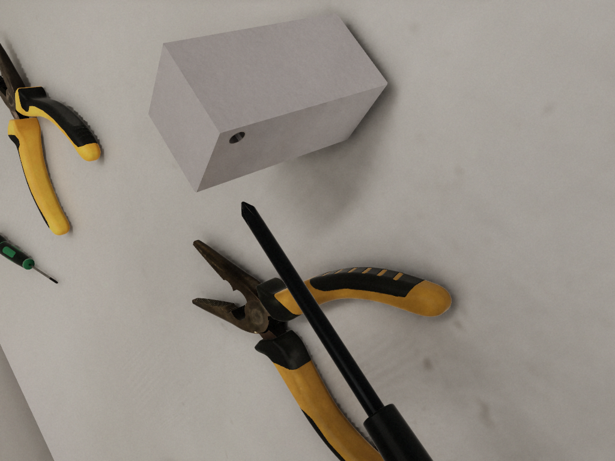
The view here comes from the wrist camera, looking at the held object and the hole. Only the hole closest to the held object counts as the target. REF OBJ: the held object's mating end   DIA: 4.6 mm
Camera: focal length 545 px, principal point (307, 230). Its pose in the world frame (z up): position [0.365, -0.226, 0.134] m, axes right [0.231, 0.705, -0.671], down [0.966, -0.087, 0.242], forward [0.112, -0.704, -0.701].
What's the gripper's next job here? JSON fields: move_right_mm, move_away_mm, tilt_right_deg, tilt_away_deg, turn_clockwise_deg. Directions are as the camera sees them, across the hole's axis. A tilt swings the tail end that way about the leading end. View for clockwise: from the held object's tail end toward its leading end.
{"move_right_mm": 8.8, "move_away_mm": -2.7, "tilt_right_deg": -1, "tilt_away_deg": 15, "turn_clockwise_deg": 0}

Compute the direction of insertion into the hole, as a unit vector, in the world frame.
[-0.89, -0.46, 0.00]

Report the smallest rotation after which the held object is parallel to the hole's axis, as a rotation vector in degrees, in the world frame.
[-4, 8, -12]

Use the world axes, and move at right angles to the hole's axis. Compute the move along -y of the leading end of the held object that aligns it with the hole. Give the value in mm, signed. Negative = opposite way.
-7.1

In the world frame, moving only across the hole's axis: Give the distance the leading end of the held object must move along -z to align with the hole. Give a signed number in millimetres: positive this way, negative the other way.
4.6

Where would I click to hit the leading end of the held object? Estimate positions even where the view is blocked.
(242, 202)

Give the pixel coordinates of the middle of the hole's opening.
(237, 137)

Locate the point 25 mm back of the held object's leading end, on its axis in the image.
(283, 266)

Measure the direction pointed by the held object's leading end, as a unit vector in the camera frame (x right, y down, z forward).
[-0.50, -0.73, 0.46]

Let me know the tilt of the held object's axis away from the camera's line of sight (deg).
56

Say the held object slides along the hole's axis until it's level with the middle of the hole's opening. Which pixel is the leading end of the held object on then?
(214, 156)
